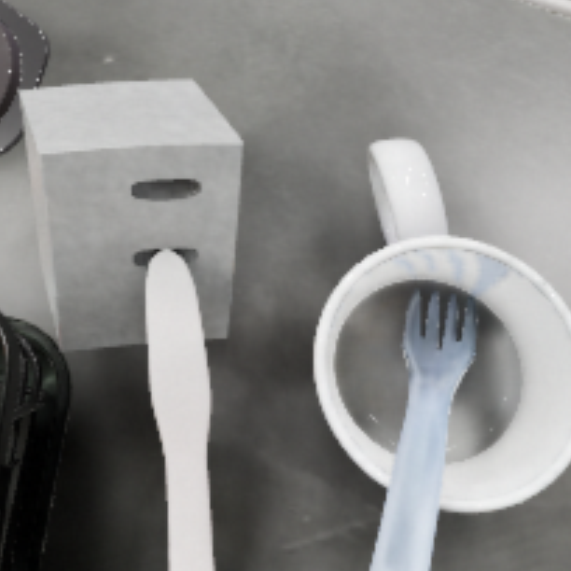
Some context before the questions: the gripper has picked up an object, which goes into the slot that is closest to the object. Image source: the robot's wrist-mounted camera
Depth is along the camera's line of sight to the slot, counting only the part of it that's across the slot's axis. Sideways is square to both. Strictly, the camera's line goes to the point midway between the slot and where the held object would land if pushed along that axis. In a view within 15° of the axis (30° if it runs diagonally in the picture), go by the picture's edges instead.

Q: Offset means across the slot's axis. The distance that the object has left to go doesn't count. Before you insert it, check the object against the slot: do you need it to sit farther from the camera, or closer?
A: Farther

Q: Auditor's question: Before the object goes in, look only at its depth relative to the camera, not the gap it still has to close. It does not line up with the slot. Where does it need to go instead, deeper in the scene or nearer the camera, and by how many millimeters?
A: Deeper in the scene, 3.9 mm

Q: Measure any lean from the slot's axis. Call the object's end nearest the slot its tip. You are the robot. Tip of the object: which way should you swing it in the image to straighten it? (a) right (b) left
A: b

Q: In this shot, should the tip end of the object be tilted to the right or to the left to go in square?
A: It should be tilted to the left.

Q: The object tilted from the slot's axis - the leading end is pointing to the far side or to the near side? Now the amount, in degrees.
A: 3° to the near side

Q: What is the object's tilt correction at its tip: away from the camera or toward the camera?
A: The tip needs 3° away from the camera.
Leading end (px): [166, 252]
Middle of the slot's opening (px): [165, 258]
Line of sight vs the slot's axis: 33°
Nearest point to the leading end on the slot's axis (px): [167, 262]
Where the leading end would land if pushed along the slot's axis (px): [164, 247]
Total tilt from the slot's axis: 10°
